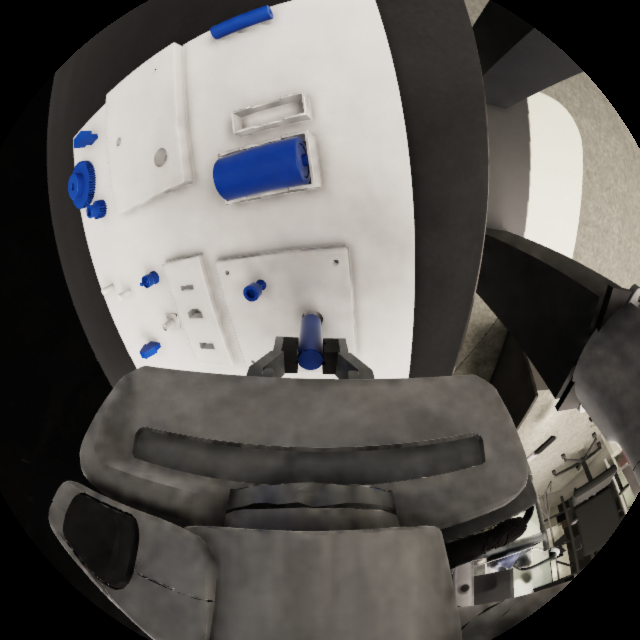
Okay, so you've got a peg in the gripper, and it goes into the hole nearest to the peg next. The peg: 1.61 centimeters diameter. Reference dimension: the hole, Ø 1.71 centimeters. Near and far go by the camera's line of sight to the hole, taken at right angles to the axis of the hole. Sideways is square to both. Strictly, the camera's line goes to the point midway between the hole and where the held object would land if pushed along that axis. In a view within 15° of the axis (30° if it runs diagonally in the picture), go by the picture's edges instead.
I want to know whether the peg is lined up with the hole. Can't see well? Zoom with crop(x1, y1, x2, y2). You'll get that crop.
crop(250, 280, 350, 380)
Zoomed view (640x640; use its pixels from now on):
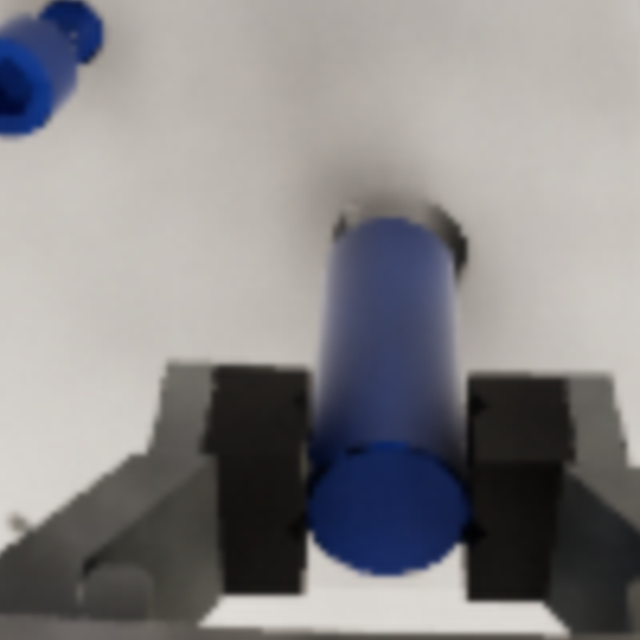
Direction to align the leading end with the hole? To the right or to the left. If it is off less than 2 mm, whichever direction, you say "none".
none
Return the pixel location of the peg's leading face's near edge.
[413, 219]
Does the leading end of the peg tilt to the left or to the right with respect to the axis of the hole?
left
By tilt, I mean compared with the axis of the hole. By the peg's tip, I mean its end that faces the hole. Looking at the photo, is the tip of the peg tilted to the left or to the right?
To the left.
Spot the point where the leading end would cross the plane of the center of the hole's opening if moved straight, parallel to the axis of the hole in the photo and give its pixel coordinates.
[397, 257]
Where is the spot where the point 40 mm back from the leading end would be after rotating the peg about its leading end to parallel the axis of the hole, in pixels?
[299, 464]
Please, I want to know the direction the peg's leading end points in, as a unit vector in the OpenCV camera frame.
[-0.03, -0.46, 0.89]
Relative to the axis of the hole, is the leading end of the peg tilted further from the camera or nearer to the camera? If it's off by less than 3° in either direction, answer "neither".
further
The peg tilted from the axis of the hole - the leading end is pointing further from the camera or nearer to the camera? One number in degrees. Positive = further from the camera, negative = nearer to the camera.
6
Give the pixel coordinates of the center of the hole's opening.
[399, 253]
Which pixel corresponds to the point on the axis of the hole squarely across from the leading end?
[390, 271]
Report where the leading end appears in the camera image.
[388, 274]
